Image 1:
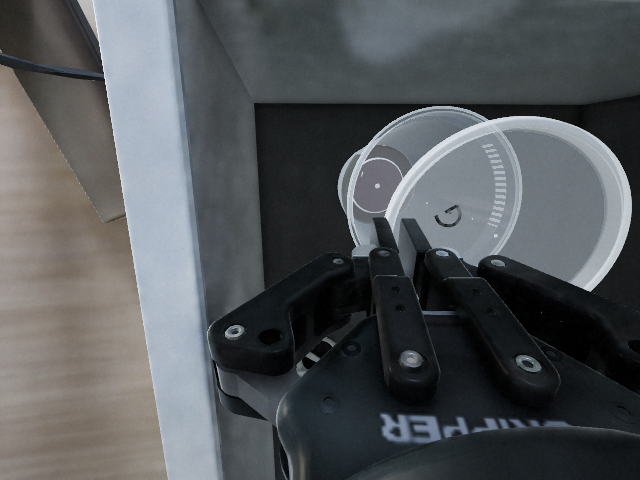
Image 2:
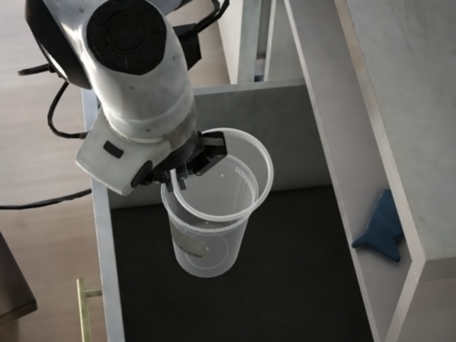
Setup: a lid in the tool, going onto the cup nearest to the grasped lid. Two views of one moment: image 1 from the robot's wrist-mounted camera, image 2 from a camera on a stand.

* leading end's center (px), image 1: (495, 234)
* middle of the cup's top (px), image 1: (437, 203)
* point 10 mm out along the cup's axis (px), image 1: (444, 205)
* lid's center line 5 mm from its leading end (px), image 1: (499, 238)
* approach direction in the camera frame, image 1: [-0.11, -0.24, 0.97]
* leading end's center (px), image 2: (222, 175)
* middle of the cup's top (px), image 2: (209, 190)
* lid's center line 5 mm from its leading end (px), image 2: (222, 173)
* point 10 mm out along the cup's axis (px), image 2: (210, 185)
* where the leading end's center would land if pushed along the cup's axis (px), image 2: (221, 196)
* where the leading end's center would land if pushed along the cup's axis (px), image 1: (453, 219)
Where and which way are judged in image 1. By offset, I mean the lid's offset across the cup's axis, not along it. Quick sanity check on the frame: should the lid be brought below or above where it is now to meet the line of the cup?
Above
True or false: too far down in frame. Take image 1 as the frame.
True
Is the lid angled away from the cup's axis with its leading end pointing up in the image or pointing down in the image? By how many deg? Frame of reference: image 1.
up, 12°
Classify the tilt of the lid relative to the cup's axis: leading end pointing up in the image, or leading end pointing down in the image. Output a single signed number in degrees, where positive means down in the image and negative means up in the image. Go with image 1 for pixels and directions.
-12
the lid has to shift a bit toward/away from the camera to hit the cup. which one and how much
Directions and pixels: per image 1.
toward, 14.7 mm
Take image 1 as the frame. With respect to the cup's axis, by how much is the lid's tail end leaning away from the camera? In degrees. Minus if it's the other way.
-5
